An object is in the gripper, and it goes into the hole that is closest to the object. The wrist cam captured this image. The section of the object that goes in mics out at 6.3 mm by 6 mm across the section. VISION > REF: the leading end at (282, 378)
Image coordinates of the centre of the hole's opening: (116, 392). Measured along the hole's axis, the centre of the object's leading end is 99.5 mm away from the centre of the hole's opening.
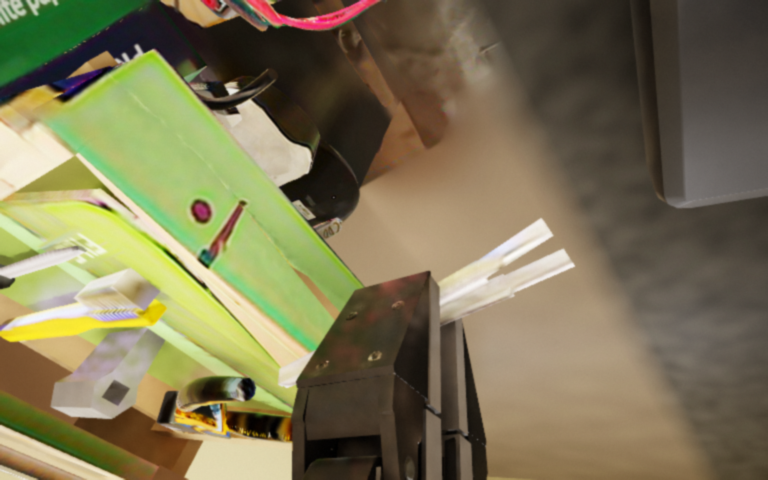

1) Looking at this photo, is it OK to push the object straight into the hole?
No. Tilt the object's back end 19° down in the image and 8° towards the camera, pivoting on its leading end. Turn it 3° clockwise, as seen from its back end. Move the object 4 mm down in the image and 6 mm towards the camera. Then push it straight in.
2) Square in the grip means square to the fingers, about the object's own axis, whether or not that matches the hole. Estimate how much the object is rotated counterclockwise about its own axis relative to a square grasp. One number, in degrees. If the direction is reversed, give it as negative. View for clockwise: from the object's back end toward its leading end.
-4
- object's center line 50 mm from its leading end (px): (407, 319)
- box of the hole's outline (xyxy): [101, 379, 130, 406]
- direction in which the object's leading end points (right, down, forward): [-0.84, 0.46, 0.28]
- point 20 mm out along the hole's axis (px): (139, 392)
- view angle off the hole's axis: 25°
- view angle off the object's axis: 54°
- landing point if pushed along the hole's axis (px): (132, 383)
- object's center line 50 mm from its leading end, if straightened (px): (408, 374)
